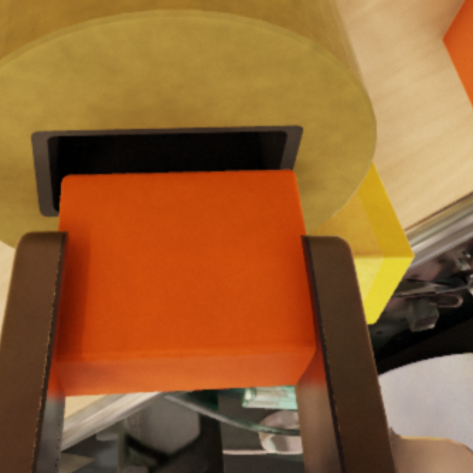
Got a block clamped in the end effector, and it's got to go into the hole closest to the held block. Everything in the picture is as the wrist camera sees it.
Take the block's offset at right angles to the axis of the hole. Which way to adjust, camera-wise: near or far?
Near.

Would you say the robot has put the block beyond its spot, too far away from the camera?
Yes

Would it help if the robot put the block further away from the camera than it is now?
No

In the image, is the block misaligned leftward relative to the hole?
No

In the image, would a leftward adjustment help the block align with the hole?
Yes

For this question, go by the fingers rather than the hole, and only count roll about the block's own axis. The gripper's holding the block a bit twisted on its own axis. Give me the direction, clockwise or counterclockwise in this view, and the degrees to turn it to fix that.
Clockwise, 2°

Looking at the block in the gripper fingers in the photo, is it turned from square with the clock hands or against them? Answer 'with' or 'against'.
against

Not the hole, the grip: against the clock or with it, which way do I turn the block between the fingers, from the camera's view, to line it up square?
with
